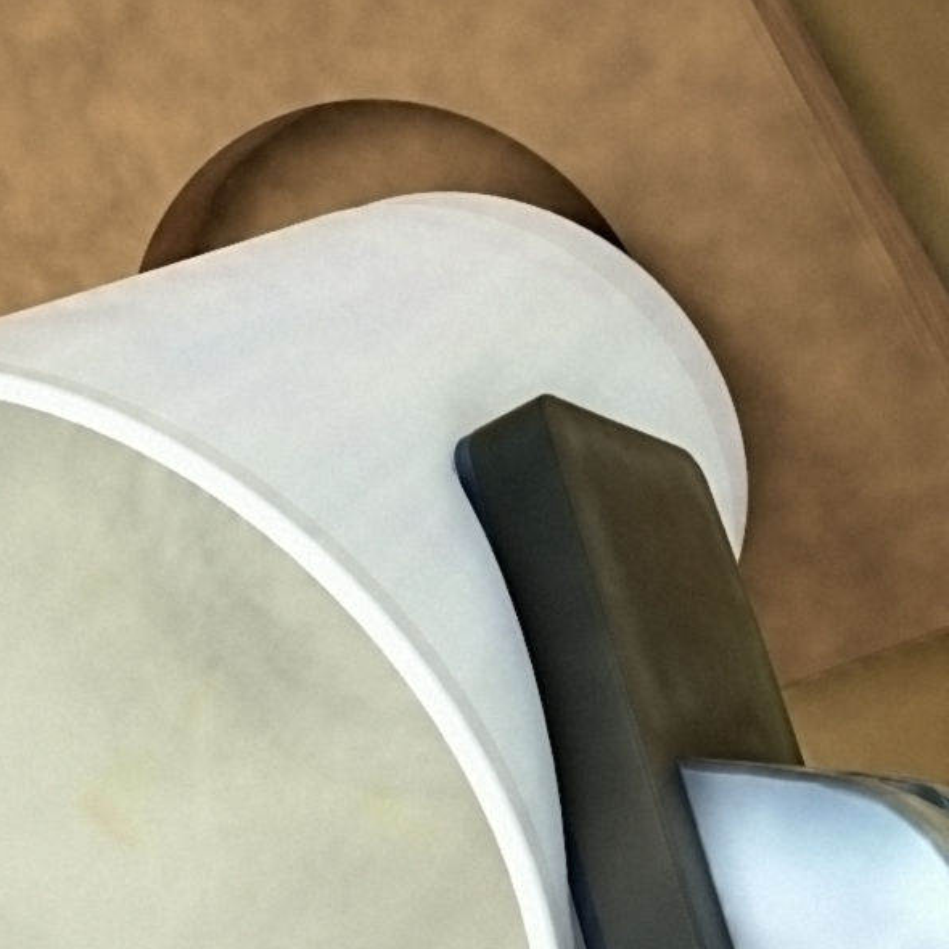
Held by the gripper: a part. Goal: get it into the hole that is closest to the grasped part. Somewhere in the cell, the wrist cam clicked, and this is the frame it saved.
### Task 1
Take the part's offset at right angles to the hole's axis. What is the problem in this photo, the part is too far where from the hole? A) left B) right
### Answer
B
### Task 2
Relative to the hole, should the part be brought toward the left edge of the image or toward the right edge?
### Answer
It should be brought toward the left edge.
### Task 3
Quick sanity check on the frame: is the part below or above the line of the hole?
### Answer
Below
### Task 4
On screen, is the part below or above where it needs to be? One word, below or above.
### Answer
below
